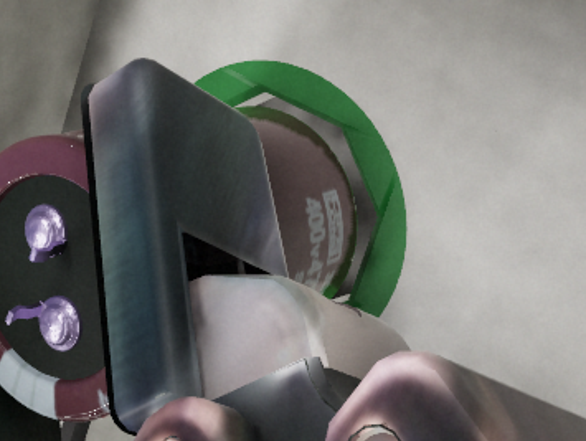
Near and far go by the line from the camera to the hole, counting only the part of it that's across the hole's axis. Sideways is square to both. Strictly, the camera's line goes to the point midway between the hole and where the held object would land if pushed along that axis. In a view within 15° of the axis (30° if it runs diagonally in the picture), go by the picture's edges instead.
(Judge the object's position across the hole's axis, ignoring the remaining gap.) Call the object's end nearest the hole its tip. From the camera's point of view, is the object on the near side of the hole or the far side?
The near side.
